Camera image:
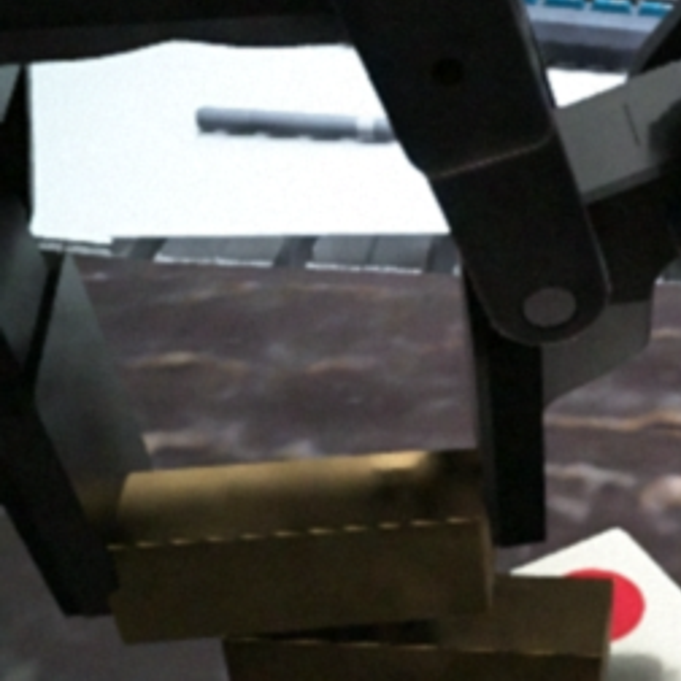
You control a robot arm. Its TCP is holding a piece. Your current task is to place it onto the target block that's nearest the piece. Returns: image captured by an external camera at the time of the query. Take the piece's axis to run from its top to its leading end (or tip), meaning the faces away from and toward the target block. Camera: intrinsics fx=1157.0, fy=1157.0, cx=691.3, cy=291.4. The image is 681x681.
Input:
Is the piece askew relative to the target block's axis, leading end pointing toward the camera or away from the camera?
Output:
Toward
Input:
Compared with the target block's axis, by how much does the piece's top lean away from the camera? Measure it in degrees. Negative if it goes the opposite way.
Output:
+4
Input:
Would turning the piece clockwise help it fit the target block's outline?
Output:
Yes.
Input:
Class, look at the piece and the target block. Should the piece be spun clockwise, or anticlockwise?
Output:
clockwise
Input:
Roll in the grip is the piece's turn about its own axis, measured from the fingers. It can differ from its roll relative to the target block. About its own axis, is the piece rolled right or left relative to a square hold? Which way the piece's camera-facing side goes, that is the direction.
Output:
Left
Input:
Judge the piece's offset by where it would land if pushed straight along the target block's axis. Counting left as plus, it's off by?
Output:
12 mm
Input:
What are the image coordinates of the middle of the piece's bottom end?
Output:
[320, 589]
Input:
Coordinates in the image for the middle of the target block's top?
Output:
[424, 607]
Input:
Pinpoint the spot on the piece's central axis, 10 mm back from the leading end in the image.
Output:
[308, 525]
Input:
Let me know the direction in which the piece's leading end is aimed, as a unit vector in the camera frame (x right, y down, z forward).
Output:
[-0.02, 0.86, 0.51]
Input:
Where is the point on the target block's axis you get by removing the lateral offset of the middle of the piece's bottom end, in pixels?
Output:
[422, 580]
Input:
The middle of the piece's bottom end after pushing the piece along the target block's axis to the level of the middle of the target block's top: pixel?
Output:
[324, 616]
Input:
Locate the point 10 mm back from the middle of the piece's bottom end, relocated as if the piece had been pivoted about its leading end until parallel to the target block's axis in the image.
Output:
[313, 528]
